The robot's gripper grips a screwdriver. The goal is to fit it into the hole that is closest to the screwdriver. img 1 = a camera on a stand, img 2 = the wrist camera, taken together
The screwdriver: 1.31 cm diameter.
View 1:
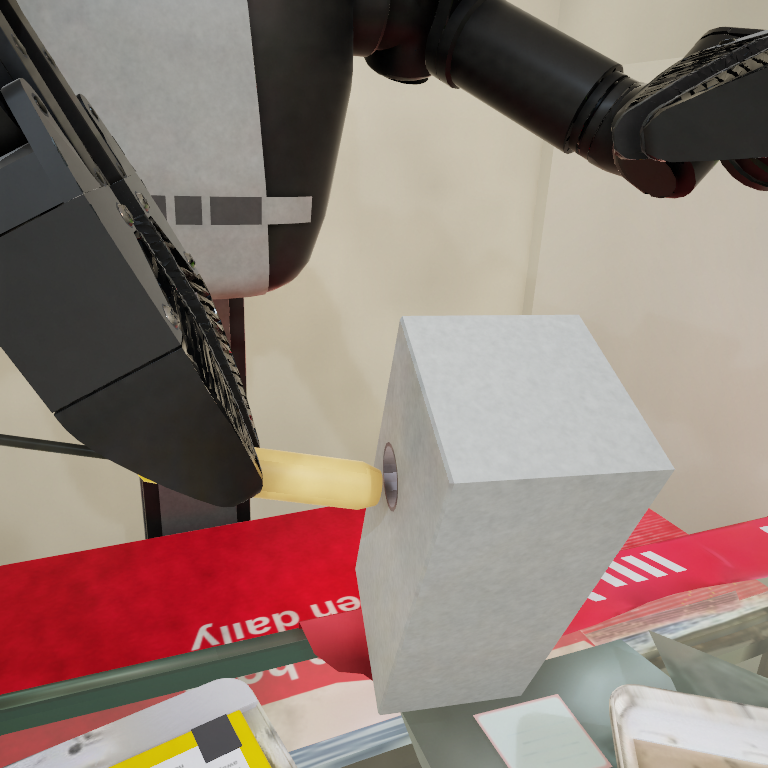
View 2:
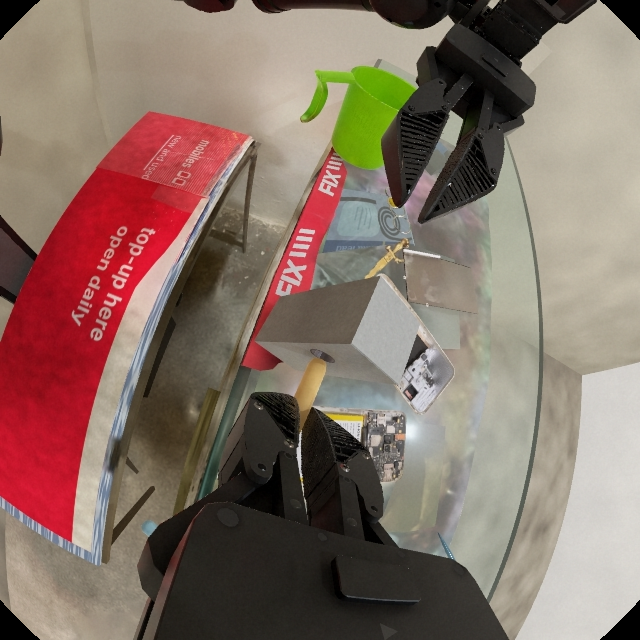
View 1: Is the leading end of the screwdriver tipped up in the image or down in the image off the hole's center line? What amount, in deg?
10 deg down

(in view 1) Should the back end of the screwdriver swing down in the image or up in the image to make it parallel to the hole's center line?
down

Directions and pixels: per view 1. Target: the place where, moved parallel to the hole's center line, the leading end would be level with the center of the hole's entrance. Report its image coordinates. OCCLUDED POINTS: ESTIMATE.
(389, 486)

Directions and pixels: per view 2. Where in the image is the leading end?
(319, 361)

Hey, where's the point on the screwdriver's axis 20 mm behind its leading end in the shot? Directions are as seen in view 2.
(309, 386)

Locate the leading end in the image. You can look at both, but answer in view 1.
(376, 487)

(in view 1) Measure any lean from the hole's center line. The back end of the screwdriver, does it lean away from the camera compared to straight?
No

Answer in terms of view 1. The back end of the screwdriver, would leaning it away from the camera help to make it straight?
Yes

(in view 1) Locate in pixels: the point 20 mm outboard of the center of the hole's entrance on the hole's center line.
(317, 480)

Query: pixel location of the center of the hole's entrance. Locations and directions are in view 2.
(322, 356)

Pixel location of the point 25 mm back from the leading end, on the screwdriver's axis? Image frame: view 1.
(287, 476)

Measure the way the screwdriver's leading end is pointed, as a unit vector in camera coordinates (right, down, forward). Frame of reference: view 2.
[0.34, -0.75, 0.57]

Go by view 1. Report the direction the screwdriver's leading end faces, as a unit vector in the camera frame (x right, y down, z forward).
[0.94, 0.17, 0.29]

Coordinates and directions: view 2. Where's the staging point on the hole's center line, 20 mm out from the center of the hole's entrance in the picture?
(309, 381)

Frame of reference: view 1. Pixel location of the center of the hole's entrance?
(390, 476)

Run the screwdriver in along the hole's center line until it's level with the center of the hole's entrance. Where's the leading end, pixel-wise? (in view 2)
(321, 357)
